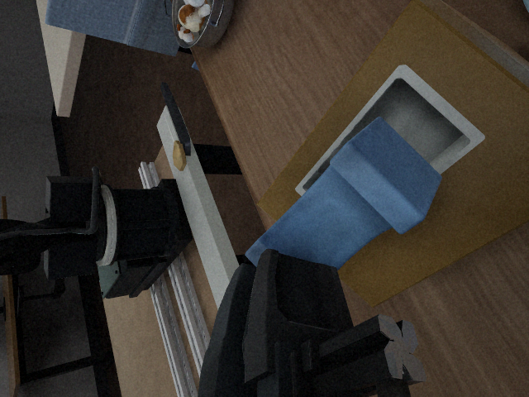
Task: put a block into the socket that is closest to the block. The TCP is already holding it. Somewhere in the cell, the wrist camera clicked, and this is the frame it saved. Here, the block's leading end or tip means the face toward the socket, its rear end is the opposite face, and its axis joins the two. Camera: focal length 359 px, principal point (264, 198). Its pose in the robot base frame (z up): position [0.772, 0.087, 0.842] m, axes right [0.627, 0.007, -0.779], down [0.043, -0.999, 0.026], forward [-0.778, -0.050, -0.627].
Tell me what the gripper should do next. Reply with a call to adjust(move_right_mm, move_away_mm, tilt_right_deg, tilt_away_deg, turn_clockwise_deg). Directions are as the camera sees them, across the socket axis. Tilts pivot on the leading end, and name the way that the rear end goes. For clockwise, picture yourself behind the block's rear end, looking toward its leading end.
adjust(0.1, -5.0, 1, 5, -1)
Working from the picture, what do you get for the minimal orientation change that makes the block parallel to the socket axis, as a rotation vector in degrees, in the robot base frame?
[4, -2, -2]
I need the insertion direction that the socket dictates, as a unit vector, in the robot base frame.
[-0.27, 0.45, -0.85]
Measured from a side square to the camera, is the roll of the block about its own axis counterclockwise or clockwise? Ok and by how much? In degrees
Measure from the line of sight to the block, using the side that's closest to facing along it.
Clockwise, 10 degrees
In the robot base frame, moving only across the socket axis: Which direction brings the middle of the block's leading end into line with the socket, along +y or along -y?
+y
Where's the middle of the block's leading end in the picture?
(350, 201)
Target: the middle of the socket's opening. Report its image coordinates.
(373, 168)
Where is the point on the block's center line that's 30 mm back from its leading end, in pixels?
(322, 240)
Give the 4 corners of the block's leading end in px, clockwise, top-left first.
(379, 114), (446, 174), (329, 266), (280, 220)
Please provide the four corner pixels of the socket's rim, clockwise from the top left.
(398, 75), (475, 139), (354, 236), (300, 188)
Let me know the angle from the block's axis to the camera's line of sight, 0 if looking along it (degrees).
31 degrees
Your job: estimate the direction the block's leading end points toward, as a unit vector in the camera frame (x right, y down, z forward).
[0.49, -0.42, 0.77]
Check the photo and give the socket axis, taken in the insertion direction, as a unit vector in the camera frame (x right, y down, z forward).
[0.50, -0.49, 0.72]
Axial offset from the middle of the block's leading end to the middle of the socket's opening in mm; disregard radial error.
21.3 mm
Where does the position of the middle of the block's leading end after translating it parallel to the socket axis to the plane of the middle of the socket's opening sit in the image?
(367, 176)
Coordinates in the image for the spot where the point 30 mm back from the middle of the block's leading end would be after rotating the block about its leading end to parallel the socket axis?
(320, 246)
